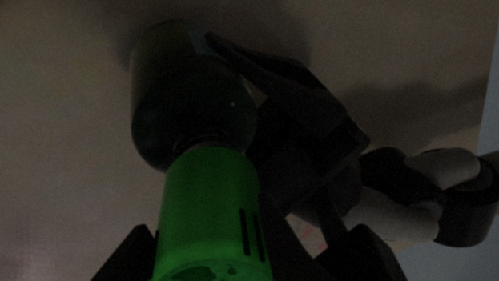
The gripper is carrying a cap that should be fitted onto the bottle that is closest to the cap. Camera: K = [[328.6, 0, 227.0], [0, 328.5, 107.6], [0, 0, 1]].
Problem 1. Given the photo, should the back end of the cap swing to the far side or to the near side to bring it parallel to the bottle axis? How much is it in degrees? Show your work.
Leading end at [211, 183]
30 mm back along its center line: [213, 250]
If it were straight, that would be at [230, 251]
The difference has a component of 5.2 px to the near side
At about 1.81 px/mm, that's 5.2 / 1.81 = 2.9 mm
Its back end leans asin(2.9 / 30) = 6° that way, so its leading end points to the far side
Answer: 6 degrees to the far side
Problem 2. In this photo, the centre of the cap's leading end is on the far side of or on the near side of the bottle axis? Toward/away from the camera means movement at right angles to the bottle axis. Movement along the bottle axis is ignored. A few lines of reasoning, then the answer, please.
Leading end at [211, 183], bottle at [207, 166]
Gap along the axis ≈ 7.8 mm
Pushed straight on, it lands at [207, 169]
Its miss has a component of 2.6 px to the far side
Scale that way ≈ 1.75 px/mm
Offset = 2.6 / 1.75 = 1.5 mm
Answer: Far side
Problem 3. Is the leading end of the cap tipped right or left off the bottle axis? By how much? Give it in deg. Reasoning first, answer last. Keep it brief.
Leading end at [211, 183]
30 mm back along its center line: [213, 250]
If it were straight, that would be at [230, 251]
The difference has a component of 16.6 px left
At about 3.2 px/mm, that's 16.6 / 3.2 = 5.2 mm
Its back end leans asin(5.2 / 30) = 10° that way, so its leading end points right
Answer: 10 degrees right
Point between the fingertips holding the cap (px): [206, 221]
